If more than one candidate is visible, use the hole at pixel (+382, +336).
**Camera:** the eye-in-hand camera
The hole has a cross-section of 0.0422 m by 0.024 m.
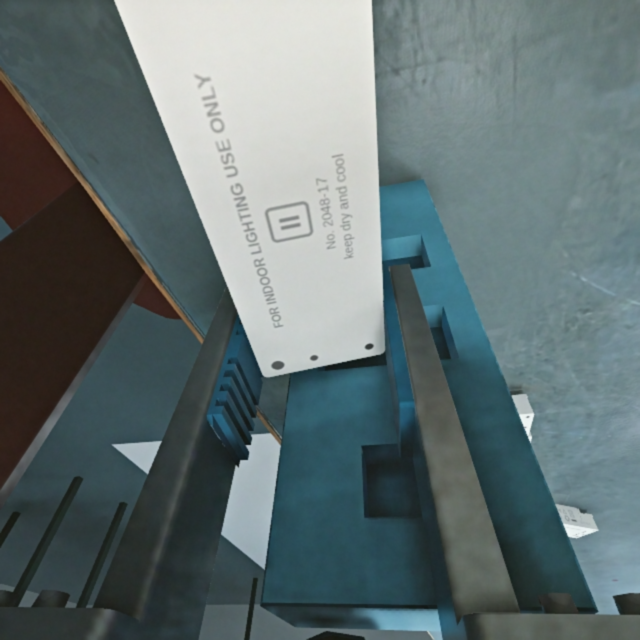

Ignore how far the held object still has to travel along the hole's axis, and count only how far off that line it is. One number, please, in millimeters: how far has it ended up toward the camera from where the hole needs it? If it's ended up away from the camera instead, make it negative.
+1 mm

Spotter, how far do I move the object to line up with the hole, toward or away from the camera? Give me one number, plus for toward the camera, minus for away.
-1 mm

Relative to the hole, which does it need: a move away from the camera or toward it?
away

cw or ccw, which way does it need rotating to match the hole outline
cw

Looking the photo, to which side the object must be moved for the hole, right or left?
Right

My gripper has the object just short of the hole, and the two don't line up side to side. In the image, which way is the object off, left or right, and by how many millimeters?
Left, 20 mm

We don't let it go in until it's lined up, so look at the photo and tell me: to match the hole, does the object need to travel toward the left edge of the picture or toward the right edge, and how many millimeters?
Toward the right edge, 20 mm

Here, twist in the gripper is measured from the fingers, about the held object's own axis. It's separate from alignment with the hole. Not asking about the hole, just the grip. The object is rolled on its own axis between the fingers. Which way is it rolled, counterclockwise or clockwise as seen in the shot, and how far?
Counterclockwise, 10°

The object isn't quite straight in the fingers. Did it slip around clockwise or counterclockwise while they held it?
It slipped around counterclockwise, 10 degrees.

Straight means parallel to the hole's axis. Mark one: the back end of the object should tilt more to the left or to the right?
left

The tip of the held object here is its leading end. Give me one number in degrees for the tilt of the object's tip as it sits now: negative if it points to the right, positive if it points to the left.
+3°
